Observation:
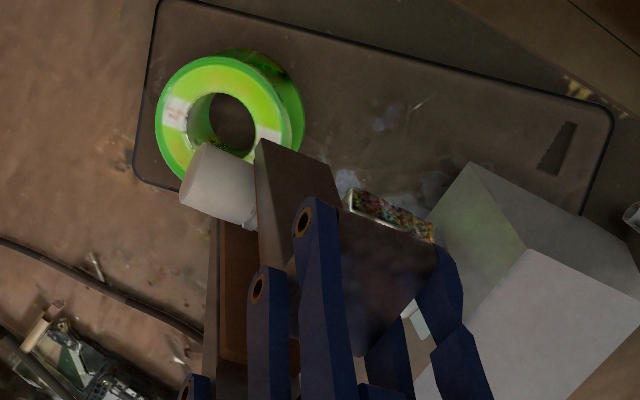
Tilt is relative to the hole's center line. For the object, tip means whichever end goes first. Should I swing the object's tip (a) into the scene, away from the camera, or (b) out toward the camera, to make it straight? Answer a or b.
a
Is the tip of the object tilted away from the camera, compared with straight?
No
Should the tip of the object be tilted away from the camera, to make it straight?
Yes
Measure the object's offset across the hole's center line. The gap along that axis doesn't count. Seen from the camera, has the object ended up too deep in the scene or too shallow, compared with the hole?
Too deep
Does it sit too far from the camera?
Yes.
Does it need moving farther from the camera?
No.
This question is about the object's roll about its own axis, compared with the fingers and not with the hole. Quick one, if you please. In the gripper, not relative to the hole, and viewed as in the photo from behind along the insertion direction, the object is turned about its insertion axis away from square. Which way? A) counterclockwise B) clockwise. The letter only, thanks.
B
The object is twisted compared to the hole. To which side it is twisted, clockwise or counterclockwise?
Clockwise
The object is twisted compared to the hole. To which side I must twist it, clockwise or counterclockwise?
Counterclockwise
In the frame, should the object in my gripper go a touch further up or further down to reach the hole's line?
down
